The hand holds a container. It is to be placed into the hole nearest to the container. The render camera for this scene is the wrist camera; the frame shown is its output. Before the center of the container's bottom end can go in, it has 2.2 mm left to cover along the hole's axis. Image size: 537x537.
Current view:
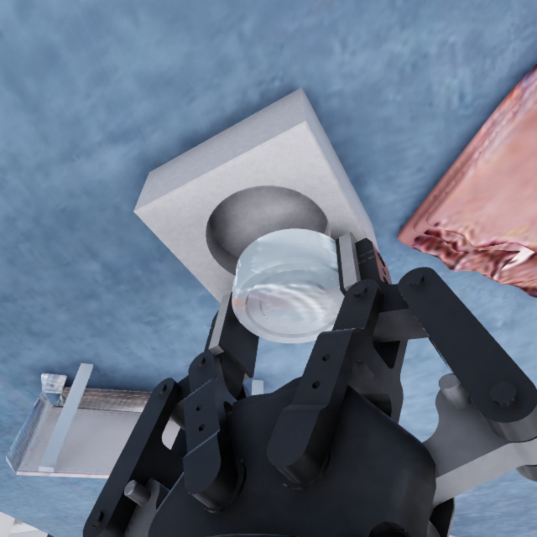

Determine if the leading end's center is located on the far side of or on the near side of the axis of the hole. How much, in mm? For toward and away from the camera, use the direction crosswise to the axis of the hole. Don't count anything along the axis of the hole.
16.7 mm to the far side
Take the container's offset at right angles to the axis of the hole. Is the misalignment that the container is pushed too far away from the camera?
Yes
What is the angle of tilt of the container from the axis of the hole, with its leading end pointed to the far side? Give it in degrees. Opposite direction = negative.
-1
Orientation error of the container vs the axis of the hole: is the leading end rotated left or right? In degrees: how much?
1° left
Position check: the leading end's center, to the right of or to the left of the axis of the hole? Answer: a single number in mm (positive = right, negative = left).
+10.6
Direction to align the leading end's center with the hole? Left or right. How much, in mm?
10.6 mm left
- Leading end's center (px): (292, 270)
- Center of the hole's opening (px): (268, 239)
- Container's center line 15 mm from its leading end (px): (294, 294)
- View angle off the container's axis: 44°
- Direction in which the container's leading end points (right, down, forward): [-0.02, -0.69, 0.73]
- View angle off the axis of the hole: 39°
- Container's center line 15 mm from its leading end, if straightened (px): (293, 294)
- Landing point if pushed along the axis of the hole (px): (292, 267)
